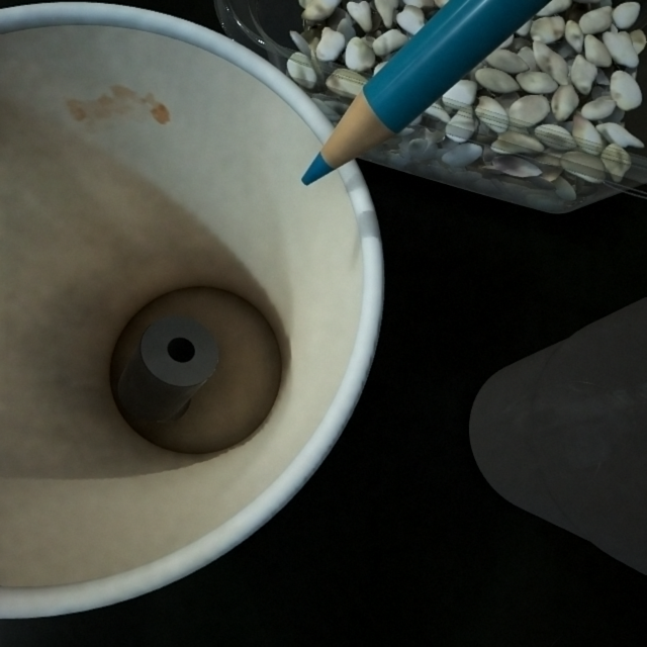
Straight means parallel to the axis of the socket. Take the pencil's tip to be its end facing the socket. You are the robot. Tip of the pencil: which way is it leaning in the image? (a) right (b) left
b

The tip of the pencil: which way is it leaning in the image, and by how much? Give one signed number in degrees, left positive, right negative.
13°

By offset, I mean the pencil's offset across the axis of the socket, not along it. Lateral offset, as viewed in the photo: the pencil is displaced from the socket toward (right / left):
Left

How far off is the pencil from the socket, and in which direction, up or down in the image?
9.0 mm down

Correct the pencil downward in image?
No

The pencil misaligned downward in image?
Yes

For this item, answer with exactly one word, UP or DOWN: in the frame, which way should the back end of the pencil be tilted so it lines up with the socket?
DOWN

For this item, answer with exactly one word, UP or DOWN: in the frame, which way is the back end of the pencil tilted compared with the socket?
UP
